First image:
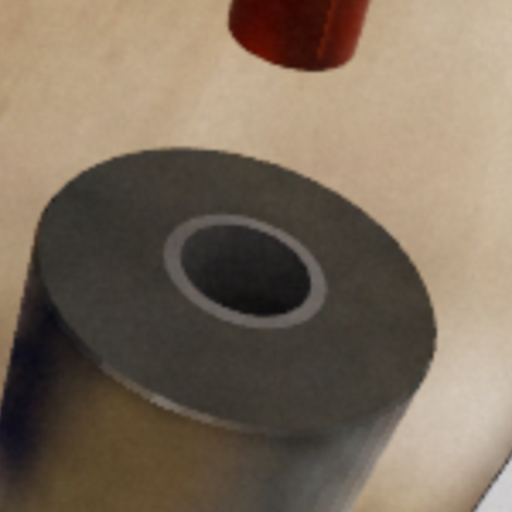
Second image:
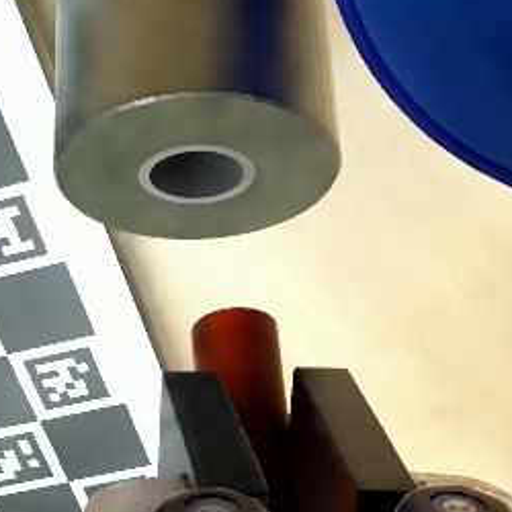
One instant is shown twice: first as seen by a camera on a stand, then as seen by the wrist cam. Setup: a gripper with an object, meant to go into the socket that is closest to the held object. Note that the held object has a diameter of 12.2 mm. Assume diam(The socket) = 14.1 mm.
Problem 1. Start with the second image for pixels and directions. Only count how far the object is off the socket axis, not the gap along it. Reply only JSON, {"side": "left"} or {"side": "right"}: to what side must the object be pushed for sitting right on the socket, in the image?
{"side": "left"}
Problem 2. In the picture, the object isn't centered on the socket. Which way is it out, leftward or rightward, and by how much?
Rightward, 4.5 mm
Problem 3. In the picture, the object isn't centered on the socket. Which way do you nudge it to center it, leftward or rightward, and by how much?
Leftward, 4.5 mm
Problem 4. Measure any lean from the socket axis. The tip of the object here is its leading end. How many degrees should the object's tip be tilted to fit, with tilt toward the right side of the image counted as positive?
2°
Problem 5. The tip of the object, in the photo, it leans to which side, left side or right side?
left
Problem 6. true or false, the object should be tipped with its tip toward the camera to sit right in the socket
true
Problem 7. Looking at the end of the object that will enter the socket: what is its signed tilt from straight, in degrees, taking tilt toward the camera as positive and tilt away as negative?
-4°
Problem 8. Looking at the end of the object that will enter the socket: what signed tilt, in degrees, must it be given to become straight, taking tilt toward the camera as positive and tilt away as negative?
4°
